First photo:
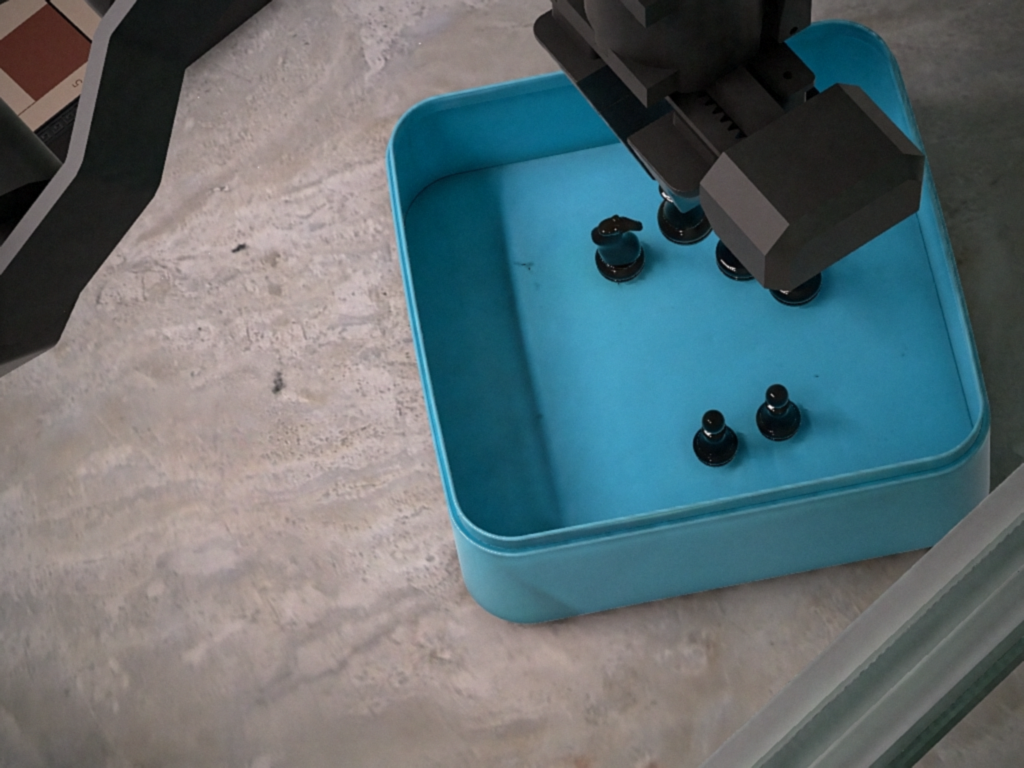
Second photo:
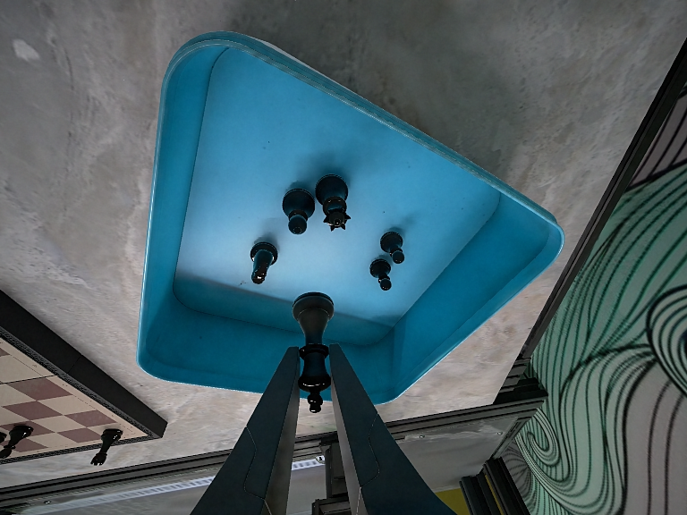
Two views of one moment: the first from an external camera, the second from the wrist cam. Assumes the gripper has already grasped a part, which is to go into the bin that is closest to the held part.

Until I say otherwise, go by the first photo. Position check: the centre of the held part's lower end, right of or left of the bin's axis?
Right

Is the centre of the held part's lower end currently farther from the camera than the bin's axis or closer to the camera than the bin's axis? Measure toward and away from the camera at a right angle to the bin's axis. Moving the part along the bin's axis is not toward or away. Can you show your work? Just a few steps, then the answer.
The first photo: leading end at [687, 221], bin at [678, 270]
The second photo: leading end at [313, 304], bin at [336, 315]
Let g be the gap along the axis, d the offset away from the first photo's camera, and s the offset to the right in the first photo
s ≈ 4.9 mm
In the first photo it looks 16.4 mm out along the axis: 0.51 g + 0.86 d = 16.4
In the second photo it looks -6.4 mm out along the axis: 0.76 g - 0.38 d - 0.52 s = -6.4
Solving: g = 3.4 mm, d = 17.0 mm
=> Farther

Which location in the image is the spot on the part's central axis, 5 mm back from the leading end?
[685, 214]

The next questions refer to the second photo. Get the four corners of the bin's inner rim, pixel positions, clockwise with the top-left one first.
[172, 2], [582, 237], [385, 408], [135, 378]

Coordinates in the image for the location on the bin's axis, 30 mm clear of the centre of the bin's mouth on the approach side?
[342, 367]

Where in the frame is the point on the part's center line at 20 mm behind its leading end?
[314, 341]

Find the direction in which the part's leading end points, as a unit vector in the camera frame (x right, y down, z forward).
[-0.10, -0.67, 0.74]

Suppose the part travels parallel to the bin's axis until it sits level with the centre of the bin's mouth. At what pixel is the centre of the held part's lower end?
[313, 299]

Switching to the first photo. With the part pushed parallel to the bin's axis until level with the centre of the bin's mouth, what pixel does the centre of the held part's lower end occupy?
[688, 226]
